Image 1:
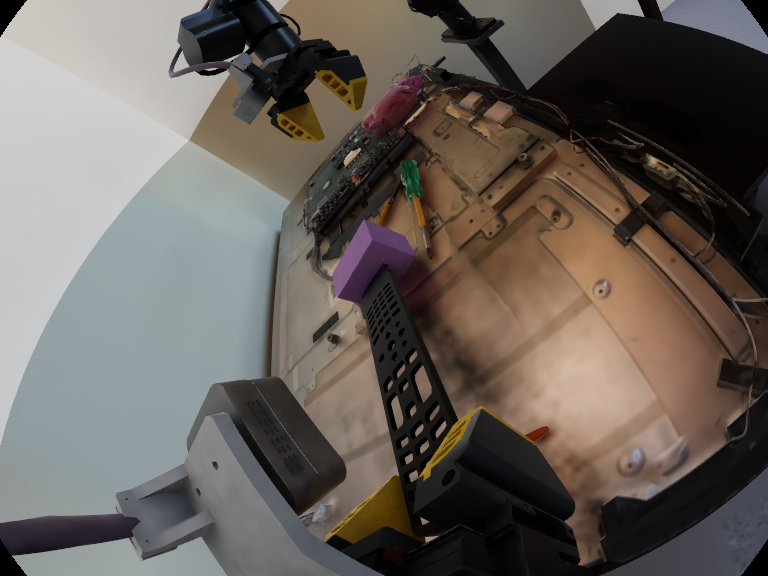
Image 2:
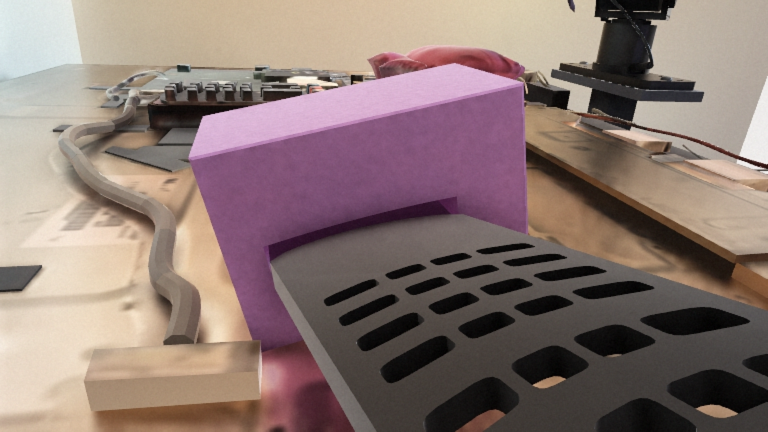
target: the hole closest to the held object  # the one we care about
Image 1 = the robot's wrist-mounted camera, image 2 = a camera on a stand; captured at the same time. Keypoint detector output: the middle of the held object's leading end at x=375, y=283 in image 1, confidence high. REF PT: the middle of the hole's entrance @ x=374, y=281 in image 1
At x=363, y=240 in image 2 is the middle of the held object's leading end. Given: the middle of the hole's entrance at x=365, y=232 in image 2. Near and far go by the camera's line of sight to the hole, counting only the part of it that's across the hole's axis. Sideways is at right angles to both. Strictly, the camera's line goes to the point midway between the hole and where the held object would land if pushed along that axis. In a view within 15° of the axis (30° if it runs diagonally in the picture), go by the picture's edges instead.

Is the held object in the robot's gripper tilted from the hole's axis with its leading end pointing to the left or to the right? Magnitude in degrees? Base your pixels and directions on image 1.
right, 1 degree
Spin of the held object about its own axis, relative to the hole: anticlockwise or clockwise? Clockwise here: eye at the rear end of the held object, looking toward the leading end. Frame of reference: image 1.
clockwise
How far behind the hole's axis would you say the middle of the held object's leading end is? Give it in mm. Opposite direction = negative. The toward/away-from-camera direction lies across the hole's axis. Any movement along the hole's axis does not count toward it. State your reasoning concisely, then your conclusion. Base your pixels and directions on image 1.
Image 1: leading end at x=375, y=283, hole at x=374, y=281
Image 2: leading end at x=363, y=240, hole at x=365, y=232
Let g be the gap along the axis, d the offset away from image 1's camera, and s the offset to the right in image 1
s ≈ -0.1 mm
In image 1 it looks 2.7 mm out along the axis: 0.65 g + 0.76 d = 2.7
In image 2 it looks -1.4 mm across the axis (right is positive): -0.87 d + 0.49 s = -1.4
Solving: g = 2.3 mm, d = 1.6 mm
Final answer: +1.6
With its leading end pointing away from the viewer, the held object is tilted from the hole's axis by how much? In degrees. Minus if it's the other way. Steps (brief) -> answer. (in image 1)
If it were straight, the held object would be seen about 41° from end-on
It's seen about 27° from end-on
Its rear end leans 41 - 27 = 14° toward the viewer, so its leading end points away from the viewer
Final answer: +14
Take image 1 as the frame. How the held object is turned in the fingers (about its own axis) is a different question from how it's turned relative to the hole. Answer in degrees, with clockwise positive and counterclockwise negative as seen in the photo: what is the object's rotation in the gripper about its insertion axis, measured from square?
-4°
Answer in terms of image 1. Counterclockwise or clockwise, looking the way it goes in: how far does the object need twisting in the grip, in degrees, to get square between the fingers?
clockwise, 4 degrees
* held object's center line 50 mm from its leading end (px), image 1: x=382, y=306
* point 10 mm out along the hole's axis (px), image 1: x=376, y=287
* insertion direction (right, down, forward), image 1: [-0.24, -0.63, 0.74]
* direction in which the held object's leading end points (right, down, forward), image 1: [-0.16, -0.44, 0.88]
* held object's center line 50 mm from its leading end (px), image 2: x=472, y=309
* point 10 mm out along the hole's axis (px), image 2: x=375, y=250
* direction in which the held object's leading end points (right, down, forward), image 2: [-0.38, -0.17, 0.91]
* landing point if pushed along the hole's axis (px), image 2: x=361, y=236
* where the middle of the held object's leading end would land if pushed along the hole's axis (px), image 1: x=374, y=282
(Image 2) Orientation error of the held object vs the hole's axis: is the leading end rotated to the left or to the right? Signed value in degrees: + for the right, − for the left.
-12
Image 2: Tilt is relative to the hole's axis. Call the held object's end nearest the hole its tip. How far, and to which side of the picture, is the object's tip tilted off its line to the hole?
12° to the left
